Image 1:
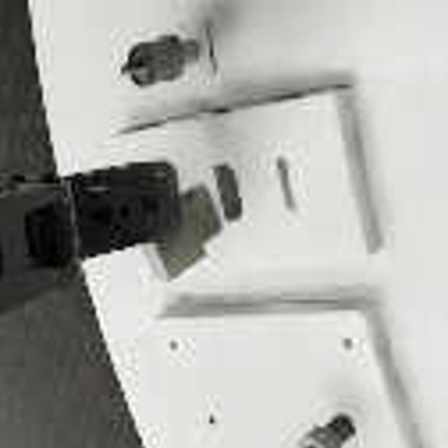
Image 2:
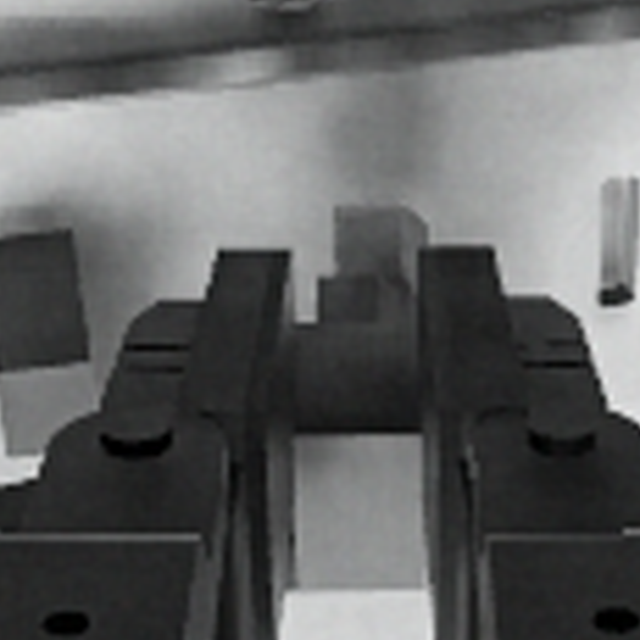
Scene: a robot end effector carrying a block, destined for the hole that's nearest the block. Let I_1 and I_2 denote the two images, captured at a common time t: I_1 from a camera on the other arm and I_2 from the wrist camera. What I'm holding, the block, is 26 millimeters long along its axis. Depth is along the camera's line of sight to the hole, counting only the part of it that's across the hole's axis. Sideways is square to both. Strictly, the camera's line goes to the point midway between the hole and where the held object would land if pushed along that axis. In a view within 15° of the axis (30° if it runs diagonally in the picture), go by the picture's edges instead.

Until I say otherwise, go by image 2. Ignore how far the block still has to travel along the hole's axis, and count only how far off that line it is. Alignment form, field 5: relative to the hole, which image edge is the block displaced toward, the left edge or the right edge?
Left edge
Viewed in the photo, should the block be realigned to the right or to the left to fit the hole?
Right
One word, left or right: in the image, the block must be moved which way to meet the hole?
right
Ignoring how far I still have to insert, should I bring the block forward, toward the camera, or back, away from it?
I should bring it forward.
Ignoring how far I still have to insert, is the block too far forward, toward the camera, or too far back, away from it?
It's too far back.
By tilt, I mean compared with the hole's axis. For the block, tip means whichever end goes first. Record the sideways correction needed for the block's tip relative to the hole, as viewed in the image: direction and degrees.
Left, 16°
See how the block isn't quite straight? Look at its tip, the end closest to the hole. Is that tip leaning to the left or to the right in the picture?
Right
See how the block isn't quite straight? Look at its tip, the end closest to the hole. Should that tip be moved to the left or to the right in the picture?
Left
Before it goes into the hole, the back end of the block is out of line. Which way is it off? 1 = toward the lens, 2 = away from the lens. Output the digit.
2
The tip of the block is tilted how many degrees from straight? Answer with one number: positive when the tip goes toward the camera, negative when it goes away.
+3°
